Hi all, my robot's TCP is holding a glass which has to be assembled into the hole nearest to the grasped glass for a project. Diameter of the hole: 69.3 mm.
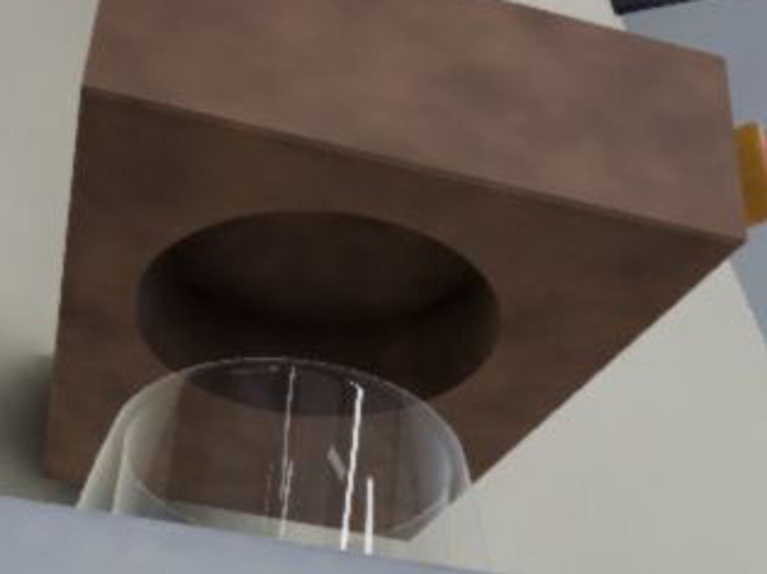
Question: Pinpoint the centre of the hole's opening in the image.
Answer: (313, 330)

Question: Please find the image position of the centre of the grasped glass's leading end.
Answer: (285, 464)

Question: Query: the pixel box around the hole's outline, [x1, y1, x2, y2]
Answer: [134, 210, 500, 416]

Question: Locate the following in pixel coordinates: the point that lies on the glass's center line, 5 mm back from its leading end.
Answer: (282, 490)

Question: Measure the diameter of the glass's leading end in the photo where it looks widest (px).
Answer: 356

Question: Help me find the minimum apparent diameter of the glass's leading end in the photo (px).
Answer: 188

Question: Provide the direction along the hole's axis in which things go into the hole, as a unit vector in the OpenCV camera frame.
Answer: [0.10, -0.91, 0.39]

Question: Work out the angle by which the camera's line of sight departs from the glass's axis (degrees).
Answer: 58

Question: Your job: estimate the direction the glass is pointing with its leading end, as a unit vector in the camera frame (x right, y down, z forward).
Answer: [0.12, -0.86, 0.49]

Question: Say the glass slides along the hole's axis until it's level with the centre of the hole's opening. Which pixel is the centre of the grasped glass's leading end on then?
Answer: (300, 286)

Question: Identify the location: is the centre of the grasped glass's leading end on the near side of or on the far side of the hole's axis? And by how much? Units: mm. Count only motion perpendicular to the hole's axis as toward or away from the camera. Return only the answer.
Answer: 14 mm to the near side

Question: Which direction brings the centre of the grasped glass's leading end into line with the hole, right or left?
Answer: Right

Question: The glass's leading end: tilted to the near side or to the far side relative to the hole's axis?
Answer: Far side

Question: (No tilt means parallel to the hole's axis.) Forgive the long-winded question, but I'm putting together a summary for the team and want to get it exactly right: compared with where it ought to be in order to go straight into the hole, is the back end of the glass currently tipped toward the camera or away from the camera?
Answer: Toward

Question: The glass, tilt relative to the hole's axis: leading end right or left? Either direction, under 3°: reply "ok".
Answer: ok
